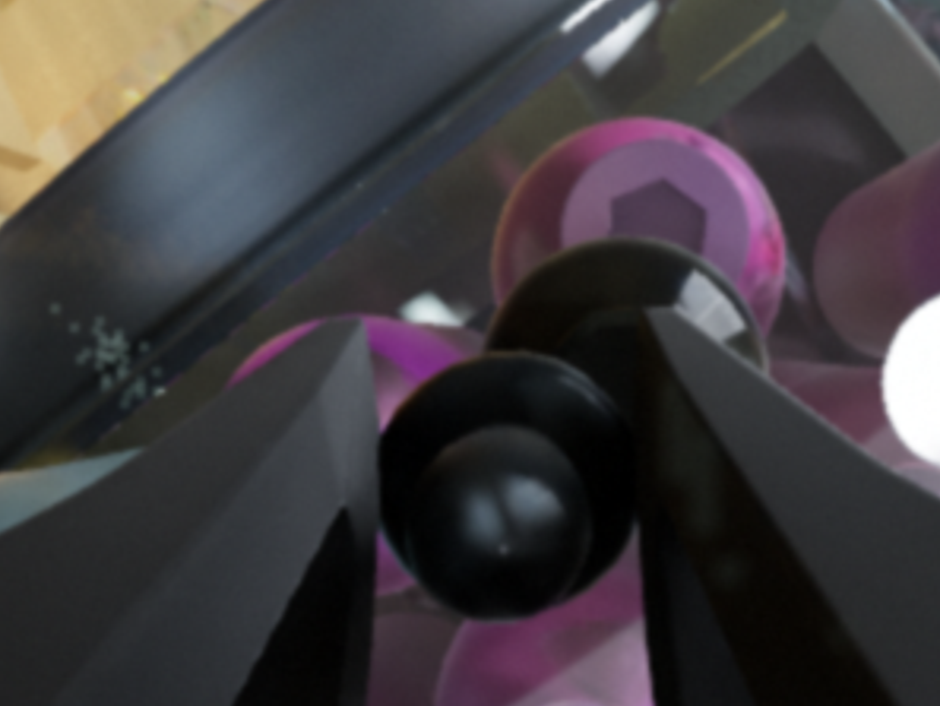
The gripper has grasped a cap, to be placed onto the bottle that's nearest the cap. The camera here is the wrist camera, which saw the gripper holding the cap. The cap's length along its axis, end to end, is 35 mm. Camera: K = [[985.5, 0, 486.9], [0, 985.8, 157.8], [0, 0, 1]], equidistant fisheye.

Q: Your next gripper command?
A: Swing the cap's tail end 4° to the left, pivoting on its leading end. Move the cap 0.0108 m to the right and 0.0066 m toward the top of the picture. Then guide it straight on.
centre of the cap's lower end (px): (510, 468)
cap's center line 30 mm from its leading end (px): (496, 535)
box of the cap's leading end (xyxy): [391, 350, 629, 582]
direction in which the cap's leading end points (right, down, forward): [0.05, 0.17, 0.98]
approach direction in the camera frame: [0.12, 0.18, 0.98]
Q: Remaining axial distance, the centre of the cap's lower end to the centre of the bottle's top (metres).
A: Unclear from nearly end-on: about 0.0000 to 0.0110 m. A look from the side would help.
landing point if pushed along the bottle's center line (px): (513, 464)
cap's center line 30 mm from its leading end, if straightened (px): (464, 532)
